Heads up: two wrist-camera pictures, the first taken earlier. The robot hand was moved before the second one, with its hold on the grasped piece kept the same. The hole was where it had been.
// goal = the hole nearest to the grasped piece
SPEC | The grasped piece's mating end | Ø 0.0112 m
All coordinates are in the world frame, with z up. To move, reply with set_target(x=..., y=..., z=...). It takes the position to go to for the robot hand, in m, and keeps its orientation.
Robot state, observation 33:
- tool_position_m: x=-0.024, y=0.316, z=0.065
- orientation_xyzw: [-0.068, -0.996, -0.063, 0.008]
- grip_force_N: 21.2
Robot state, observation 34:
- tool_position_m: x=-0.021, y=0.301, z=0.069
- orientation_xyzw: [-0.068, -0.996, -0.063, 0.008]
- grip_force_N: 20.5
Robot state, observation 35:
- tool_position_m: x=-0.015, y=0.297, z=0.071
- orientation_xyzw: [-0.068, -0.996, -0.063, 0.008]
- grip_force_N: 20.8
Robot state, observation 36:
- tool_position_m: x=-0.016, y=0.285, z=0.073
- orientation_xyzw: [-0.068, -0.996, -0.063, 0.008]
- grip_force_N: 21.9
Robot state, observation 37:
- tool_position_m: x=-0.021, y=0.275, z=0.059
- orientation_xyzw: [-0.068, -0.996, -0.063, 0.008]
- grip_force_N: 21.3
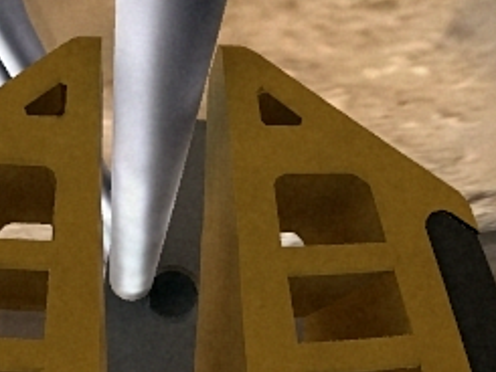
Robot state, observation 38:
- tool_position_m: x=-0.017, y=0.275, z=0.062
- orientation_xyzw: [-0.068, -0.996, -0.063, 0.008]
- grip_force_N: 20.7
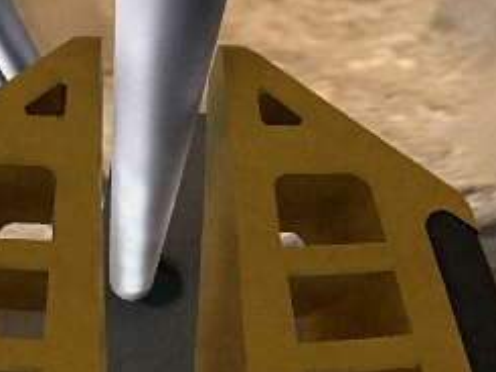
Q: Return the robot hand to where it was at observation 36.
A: set_target(x=-0.016, y=0.285, z=0.073)
